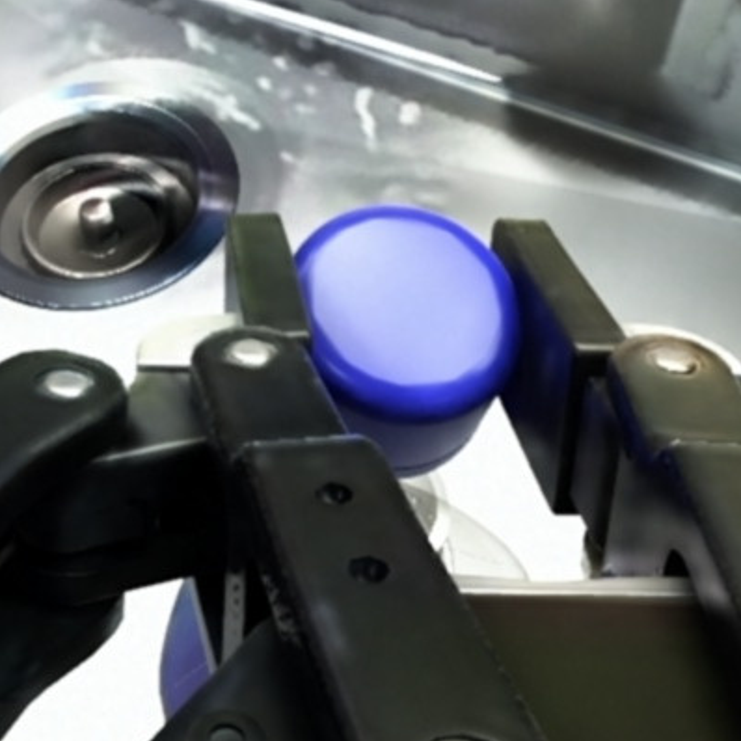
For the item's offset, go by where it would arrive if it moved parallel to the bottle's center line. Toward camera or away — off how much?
2.7 mm away from the camera.

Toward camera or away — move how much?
2.7 mm toward the camera.

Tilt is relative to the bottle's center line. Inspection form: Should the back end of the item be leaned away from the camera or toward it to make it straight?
The back end should be leaned 7° away from the camera.

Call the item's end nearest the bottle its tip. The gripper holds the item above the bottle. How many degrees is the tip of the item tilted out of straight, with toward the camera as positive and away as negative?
-7°

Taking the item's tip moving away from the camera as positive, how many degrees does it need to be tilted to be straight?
-7°

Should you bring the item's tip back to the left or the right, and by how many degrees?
The right, 7°

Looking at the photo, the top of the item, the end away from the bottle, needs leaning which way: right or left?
left

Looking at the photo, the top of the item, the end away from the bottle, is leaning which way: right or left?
right
